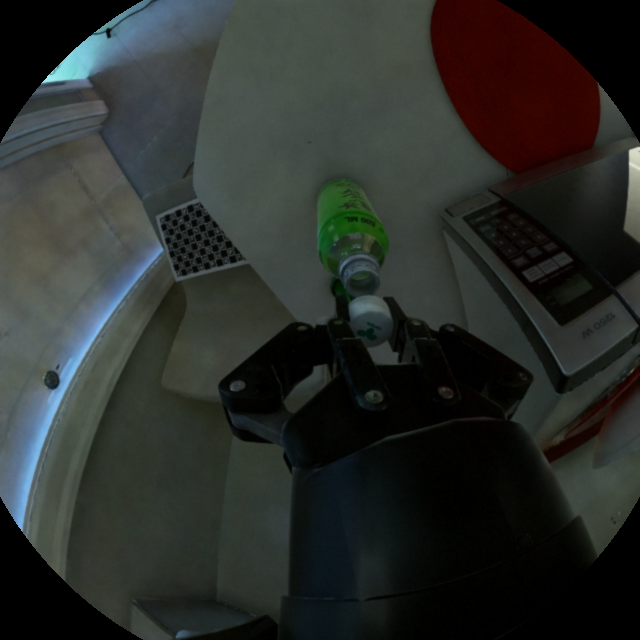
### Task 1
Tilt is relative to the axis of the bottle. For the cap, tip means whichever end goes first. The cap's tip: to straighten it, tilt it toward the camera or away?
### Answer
Toward, by 6°.
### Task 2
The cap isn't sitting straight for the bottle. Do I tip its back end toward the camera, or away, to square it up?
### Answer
Away
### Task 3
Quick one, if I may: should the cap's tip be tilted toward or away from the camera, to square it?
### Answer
Toward
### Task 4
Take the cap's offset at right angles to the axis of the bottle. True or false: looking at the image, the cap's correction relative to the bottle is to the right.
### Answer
True
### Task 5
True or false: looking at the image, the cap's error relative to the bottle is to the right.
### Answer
False
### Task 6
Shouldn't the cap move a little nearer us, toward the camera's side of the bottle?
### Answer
Yes
